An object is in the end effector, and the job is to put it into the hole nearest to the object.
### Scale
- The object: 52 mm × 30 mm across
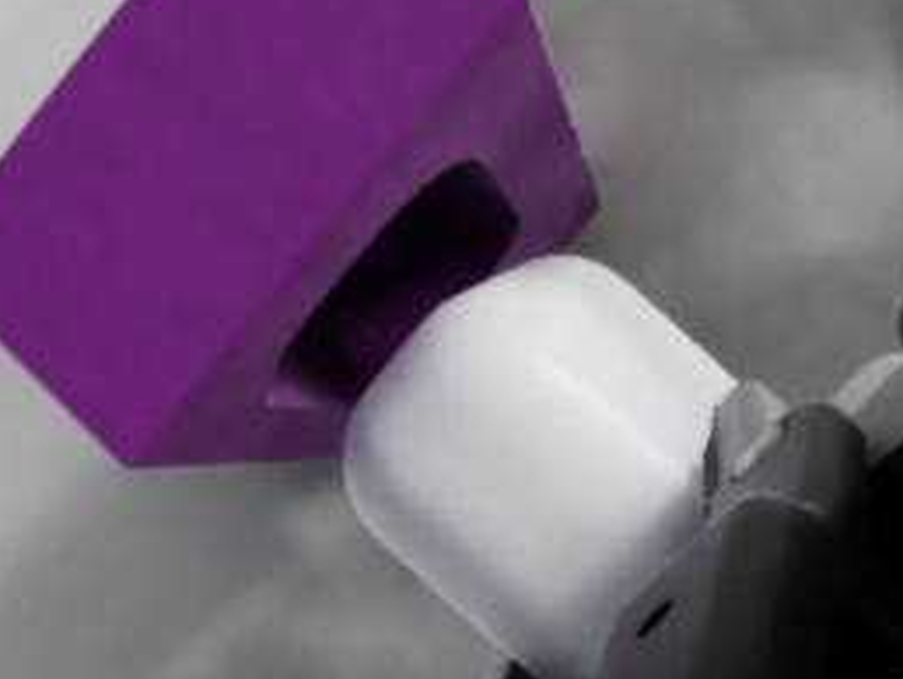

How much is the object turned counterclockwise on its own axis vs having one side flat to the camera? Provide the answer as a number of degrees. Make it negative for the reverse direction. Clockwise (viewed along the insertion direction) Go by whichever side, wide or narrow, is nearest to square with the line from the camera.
17
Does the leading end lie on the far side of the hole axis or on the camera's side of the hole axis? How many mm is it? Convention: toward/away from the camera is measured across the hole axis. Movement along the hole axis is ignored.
camera's side, 2.4 mm
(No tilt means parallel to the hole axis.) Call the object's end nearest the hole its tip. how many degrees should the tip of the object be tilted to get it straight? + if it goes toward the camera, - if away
-5°
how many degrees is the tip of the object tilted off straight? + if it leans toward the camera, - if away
+5°
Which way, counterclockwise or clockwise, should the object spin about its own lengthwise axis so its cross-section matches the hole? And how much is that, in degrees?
clockwise, 13 degrees
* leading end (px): (437, 329)
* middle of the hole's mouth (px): (408, 301)
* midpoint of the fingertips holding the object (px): (696, 576)
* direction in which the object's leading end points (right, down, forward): [-0.74, -0.67, 0.08]
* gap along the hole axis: 5.1 mm
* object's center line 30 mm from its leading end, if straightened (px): (647, 512)
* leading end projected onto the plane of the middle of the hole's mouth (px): (403, 299)
